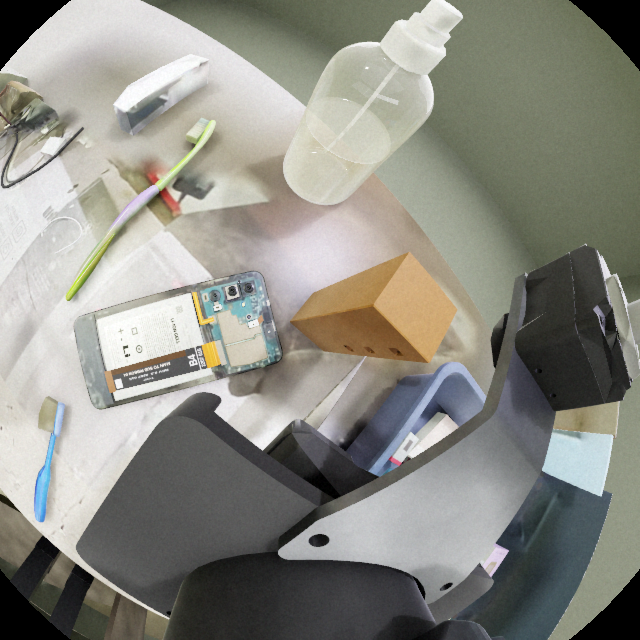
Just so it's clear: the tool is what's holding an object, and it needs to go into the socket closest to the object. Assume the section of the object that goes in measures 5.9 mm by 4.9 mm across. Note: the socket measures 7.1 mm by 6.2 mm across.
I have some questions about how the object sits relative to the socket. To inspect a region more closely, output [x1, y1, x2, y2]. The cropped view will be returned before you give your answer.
[310, 330, 410, 430]
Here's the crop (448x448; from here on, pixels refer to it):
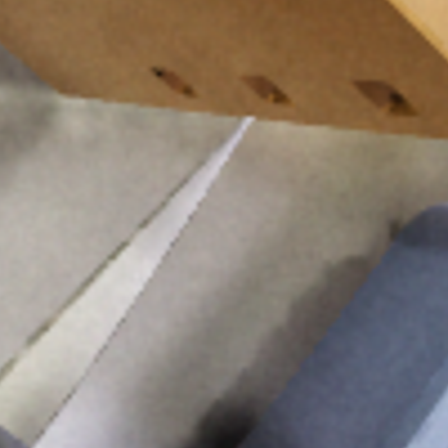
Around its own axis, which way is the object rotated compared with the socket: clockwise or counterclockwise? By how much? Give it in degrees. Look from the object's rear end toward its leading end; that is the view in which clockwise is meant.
Can't tell exactly from this view: somewhere between 20.0° clockwise and 25.0° counterclockwise. A closer look or another angle would help.
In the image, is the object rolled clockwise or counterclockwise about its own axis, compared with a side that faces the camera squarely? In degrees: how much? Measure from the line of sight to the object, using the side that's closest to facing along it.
Hard to tell from this view: somewhere between 12.0° clockwise and 33.0° counterclockwise. A closer look or another angle would help.
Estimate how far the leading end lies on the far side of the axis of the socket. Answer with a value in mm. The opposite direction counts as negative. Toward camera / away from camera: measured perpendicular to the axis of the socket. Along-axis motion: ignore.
3.9
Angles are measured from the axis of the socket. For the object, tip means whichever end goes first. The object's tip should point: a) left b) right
a
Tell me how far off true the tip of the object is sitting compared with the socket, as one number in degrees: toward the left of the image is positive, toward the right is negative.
-3.1°
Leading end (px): (249, 116)
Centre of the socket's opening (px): (265, 89)
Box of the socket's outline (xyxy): [234, 73, 297, 106]
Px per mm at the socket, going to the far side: 2.4
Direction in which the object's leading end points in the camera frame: [0.63, -0.73, 0.26]
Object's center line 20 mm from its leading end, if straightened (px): (158, 247)
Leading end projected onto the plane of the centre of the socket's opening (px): (261, 98)
